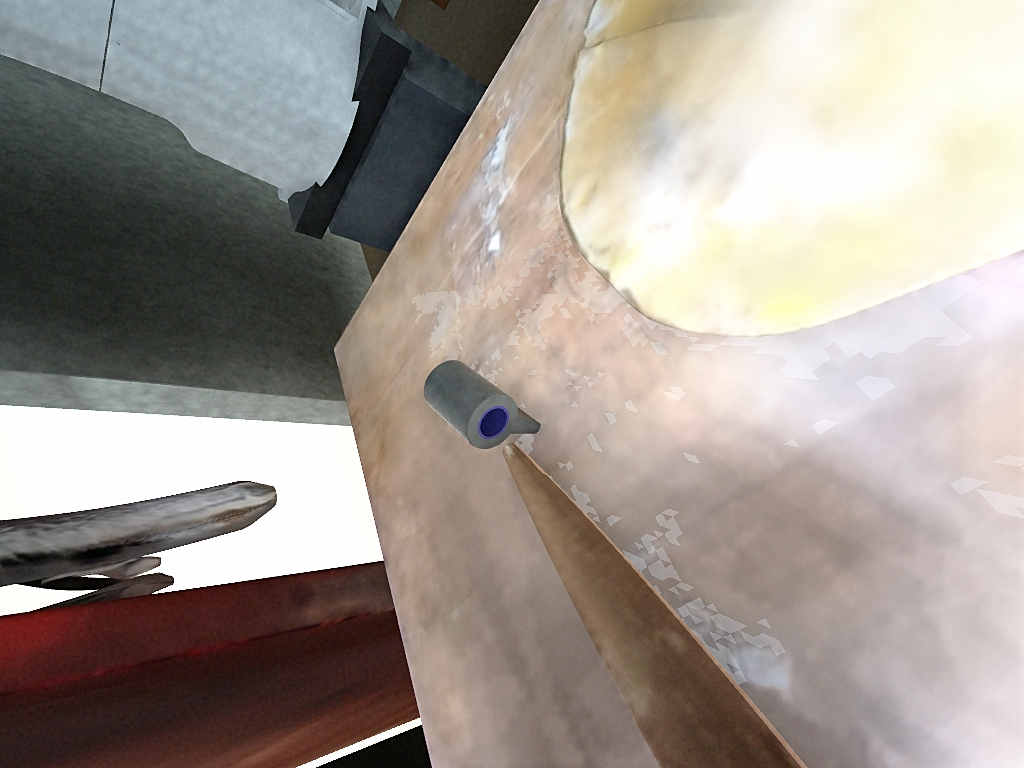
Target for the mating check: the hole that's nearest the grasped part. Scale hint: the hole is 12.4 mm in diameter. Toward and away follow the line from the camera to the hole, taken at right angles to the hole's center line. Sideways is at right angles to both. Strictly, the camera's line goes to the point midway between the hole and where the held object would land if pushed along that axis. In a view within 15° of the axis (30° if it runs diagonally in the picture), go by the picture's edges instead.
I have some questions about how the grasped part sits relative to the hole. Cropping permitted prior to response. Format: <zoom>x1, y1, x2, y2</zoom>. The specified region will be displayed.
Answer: <zoom>430, 390, 580, 540</zoom>
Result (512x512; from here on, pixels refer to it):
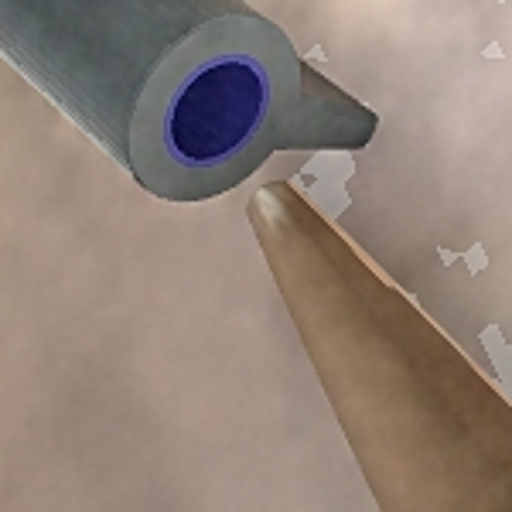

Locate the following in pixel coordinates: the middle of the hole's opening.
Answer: [217, 111]

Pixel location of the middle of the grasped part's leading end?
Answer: [268, 195]

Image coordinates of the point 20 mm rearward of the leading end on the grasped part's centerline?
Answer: [355, 321]

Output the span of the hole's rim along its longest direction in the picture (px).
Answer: 109

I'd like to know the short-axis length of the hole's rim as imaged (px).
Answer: 75

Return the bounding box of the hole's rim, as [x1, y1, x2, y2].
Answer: [171, 62, 261, 159]

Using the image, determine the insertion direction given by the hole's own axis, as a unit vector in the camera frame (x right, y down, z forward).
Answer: [-0.58, -0.40, 0.71]

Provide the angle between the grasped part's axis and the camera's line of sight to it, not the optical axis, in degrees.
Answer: 51.0

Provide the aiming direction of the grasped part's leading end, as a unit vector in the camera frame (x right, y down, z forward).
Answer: [-0.45, -0.55, 0.70]

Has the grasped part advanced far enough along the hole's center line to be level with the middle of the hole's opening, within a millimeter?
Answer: No

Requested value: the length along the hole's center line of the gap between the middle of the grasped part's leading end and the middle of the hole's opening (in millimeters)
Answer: 12

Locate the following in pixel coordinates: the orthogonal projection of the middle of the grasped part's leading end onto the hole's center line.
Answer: [279, 161]

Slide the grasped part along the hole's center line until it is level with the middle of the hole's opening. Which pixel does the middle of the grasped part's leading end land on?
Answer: [207, 143]

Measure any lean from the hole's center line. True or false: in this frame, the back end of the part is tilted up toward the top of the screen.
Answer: False

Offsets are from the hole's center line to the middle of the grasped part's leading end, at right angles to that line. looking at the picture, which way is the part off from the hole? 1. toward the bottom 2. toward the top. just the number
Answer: 1

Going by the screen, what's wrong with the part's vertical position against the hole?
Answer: It's low

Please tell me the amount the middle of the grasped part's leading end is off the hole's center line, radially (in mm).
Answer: 4
